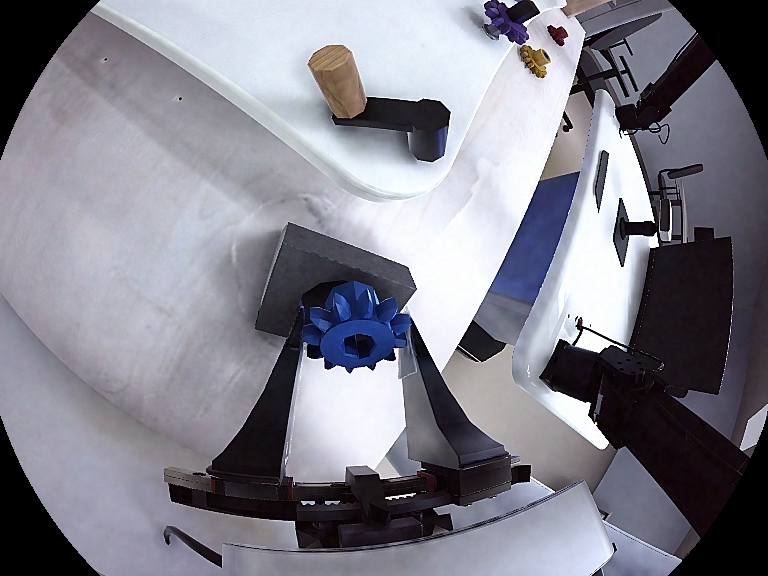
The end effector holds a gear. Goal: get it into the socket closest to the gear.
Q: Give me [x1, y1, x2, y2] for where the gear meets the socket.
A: [230, 170, 460, 400]
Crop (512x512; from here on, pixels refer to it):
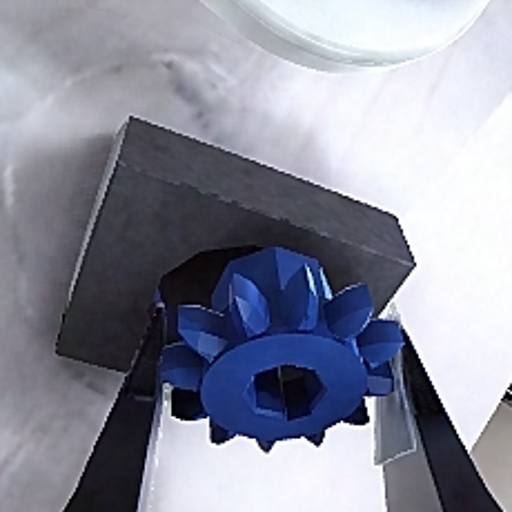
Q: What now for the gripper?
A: Shift the gear 8.6 mm left and 13.0 mm away from the camera. Then push it straight in.
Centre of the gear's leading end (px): [271, 293]
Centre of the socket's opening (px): [238, 318]
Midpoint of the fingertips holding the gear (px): [276, 325]
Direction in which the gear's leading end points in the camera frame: [-0.17, -0.63, 0.76]
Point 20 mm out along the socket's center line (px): [242, 377]
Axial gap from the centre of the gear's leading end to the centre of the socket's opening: 6.3 mm
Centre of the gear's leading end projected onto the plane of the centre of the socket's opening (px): [269, 276]
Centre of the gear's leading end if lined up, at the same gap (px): [239, 335]
